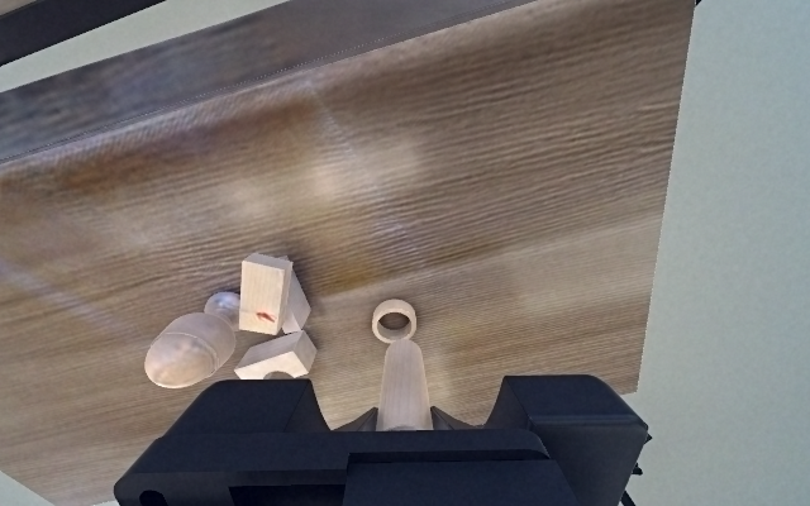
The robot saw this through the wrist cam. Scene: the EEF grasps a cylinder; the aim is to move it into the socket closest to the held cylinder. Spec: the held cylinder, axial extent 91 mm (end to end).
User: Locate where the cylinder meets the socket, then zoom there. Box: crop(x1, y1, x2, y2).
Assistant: crop(270, 240, 530, 500)
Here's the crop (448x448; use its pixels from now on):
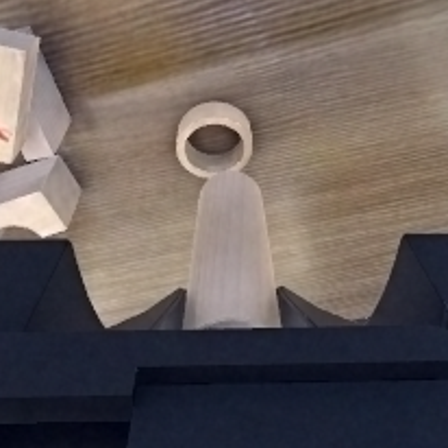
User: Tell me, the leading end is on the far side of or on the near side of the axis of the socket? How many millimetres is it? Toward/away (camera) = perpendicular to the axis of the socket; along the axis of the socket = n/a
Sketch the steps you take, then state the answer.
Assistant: Leading end at [230, 200], socket at [214, 149]
Gap along the axis ≈ 32.9 mm
Pushed straight in, it lands at [228, 154]
Its miss has a component of 6.3 px to the far side
Scale that way ≈ 1.47 px/mm
Offset = 6.3 / 1.47 = 4.3 mm
So: far side, 4.3 mm
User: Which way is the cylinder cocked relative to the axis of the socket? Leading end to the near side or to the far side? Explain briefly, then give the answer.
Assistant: If it were straight, the cylinder would be seen about 45° from end-on
It's seen about 28° from end-on
Its rear end leans 45 - 28 = 17° to the near side, so its leading end points to the far side
So: far side
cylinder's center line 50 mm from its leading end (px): [231, 269]
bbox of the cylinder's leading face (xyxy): [199, 170, 261, 230]
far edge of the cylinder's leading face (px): [230, 230]
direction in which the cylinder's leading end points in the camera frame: [-0.01, -0.10, 1.00]
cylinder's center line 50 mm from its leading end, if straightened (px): [235, 303]
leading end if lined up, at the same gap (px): [214, 194]
